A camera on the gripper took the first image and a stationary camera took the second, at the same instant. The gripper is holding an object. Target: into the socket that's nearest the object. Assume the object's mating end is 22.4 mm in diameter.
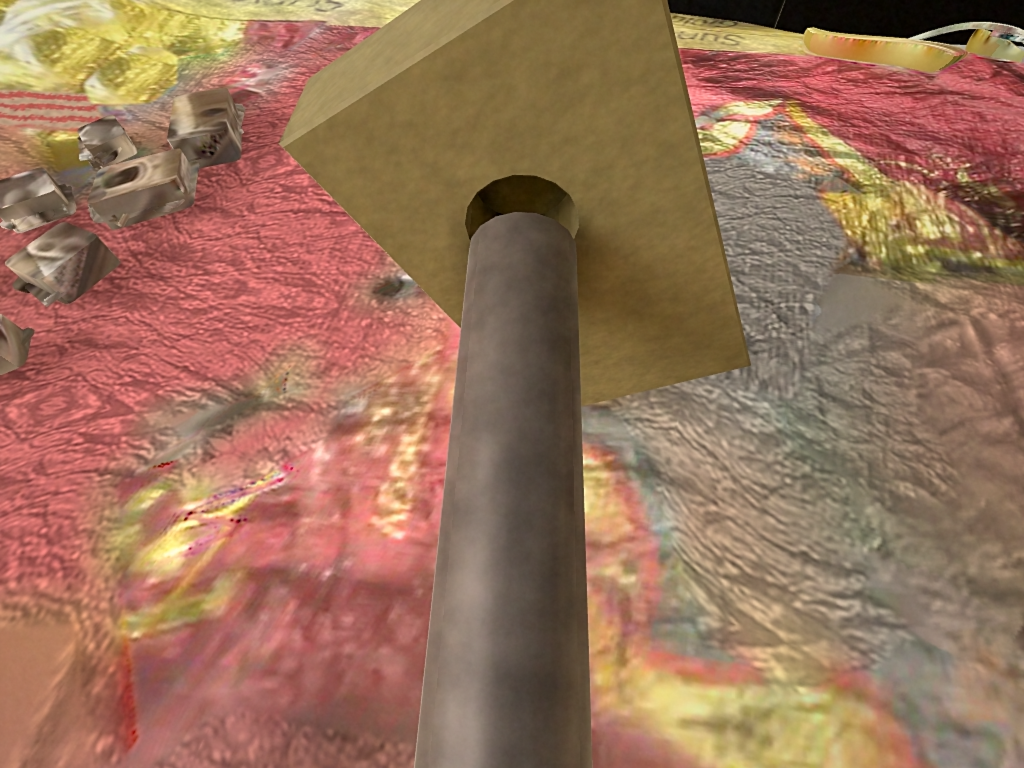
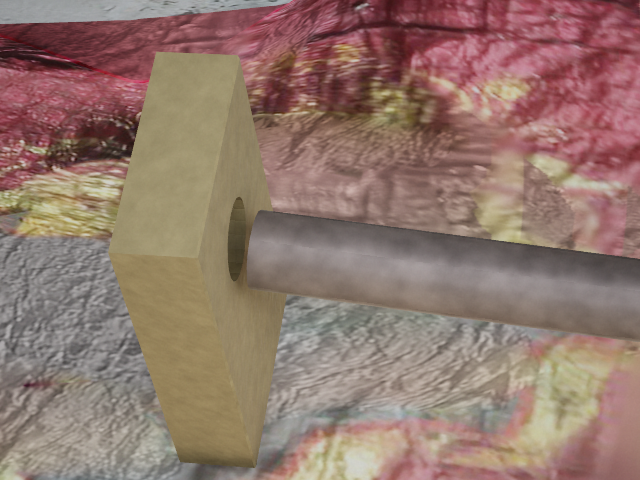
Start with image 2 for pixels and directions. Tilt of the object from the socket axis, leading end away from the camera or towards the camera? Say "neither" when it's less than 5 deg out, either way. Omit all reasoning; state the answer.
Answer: neither
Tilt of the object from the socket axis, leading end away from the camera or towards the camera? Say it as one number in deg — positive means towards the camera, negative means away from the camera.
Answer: 1
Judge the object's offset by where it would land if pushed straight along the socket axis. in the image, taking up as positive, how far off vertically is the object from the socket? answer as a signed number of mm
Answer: -3 mm
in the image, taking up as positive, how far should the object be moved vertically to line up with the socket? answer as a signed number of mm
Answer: +3 mm
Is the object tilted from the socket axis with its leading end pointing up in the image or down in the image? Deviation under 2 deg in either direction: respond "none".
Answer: up
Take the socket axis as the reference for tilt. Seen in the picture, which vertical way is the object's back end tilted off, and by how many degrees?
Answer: Down, 4°
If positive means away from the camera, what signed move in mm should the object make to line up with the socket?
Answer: -2 mm
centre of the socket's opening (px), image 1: [521, 225]
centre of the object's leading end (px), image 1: [522, 253]
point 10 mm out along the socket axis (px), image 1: [521, 259]
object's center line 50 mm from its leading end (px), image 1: [513, 490]
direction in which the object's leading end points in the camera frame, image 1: [0.04, -0.88, 0.48]
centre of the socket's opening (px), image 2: [236, 239]
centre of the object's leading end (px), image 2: [255, 249]
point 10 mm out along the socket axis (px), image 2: [272, 241]
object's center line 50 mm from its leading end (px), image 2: [433, 273]
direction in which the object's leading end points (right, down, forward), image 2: [-0.98, -0.13, 0.16]
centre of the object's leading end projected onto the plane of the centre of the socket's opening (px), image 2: [237, 248]
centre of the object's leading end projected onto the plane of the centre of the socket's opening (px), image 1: [522, 236]
